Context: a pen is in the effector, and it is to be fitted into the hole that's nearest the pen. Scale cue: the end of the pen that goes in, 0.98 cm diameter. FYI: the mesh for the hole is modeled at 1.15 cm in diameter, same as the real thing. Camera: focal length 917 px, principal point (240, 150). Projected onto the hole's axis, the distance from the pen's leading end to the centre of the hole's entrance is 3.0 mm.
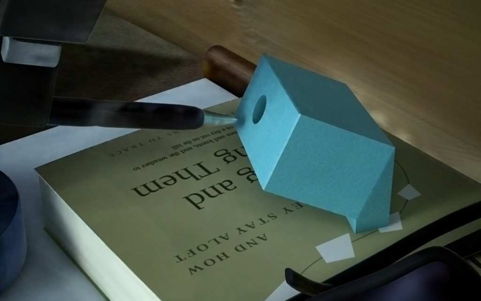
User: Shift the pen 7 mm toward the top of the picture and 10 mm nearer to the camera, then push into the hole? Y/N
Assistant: No. Swing the pen's tail end 15 deg toward the top of the picture and 3 deg further from the camera, pivoting on its leading end. Then make that move, and guide it straight in.
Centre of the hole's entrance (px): (259, 109)
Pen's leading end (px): (238, 120)
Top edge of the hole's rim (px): (264, 94)
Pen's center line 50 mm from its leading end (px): (110, 114)
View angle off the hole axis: 70 deg
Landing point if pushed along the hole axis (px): (245, 122)
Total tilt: 15 deg
